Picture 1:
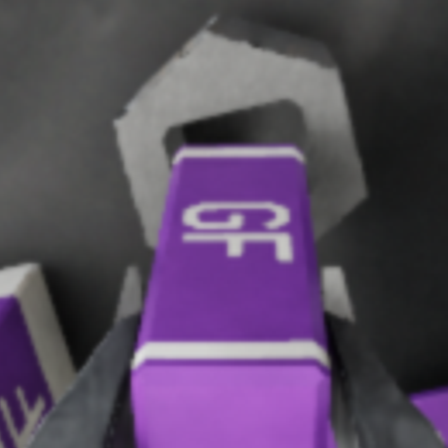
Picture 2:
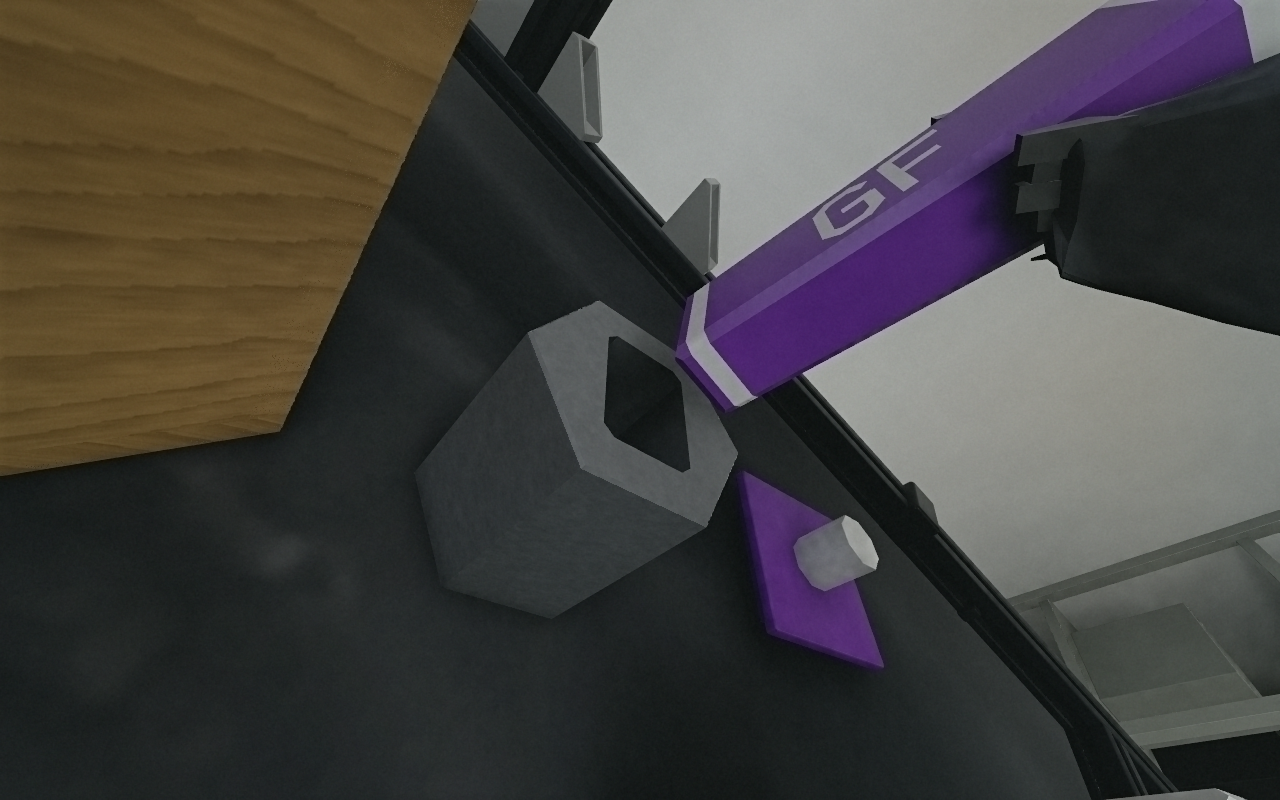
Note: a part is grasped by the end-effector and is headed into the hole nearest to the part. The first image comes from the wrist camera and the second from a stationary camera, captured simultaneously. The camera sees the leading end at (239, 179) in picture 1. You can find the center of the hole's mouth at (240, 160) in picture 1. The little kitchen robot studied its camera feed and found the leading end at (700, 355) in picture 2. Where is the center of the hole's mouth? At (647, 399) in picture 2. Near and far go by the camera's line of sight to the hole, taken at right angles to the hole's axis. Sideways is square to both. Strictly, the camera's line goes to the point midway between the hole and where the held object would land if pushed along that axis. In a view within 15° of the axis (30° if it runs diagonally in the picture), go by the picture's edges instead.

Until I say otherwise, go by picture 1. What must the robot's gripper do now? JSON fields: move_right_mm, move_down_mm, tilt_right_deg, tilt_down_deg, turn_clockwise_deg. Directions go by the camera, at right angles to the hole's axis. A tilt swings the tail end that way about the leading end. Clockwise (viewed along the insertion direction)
{"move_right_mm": -0.1, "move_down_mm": -0.3, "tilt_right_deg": -1, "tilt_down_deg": -9, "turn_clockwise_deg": -13}

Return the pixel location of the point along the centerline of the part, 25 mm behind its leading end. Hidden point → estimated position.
(237, 251)

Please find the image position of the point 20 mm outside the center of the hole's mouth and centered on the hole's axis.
(237, 189)

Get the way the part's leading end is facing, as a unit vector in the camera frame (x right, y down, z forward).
[0.02, -0.36, 0.93]

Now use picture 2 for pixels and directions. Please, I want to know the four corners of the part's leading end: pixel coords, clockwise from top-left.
(680, 299), (725, 354), (722, 421), (667, 358)

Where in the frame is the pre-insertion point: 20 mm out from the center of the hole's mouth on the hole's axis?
(734, 324)

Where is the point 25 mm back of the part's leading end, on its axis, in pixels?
(852, 260)

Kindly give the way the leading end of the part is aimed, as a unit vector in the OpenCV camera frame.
[-0.75, 0.46, 0.47]

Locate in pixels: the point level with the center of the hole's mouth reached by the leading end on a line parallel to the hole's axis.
(649, 400)

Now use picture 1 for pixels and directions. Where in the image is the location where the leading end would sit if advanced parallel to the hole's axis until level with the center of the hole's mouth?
(241, 162)

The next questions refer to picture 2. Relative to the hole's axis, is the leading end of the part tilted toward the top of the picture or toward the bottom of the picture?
up

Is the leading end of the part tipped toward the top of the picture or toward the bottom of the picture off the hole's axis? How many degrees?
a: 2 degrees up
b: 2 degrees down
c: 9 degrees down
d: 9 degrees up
d
